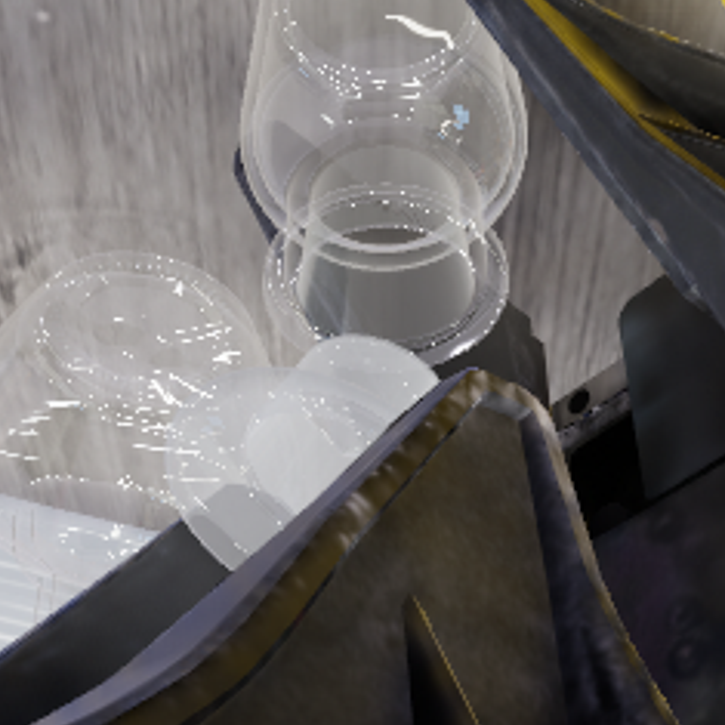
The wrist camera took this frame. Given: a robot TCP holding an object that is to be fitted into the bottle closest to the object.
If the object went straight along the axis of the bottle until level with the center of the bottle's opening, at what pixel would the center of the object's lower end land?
[372, 333]

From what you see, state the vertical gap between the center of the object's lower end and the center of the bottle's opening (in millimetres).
12.3 mm

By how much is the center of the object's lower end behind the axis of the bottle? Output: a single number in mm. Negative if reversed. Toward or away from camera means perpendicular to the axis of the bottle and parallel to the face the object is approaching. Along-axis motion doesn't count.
+7.6

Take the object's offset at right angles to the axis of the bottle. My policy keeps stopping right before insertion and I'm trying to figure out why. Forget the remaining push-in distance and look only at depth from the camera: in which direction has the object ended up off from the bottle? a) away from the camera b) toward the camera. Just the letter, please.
a

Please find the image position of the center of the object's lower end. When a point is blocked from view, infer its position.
[373, 401]

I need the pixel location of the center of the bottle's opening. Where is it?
[385, 295]

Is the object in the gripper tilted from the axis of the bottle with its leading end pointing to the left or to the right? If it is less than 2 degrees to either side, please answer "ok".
Right

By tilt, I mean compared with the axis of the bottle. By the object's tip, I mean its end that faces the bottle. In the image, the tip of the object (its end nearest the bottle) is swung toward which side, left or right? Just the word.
right

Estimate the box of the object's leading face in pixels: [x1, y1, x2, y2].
[296, 333, 452, 463]

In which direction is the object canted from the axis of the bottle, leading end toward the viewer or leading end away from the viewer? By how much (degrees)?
Away, 11 degrees

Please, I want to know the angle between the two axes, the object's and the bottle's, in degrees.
22 degrees
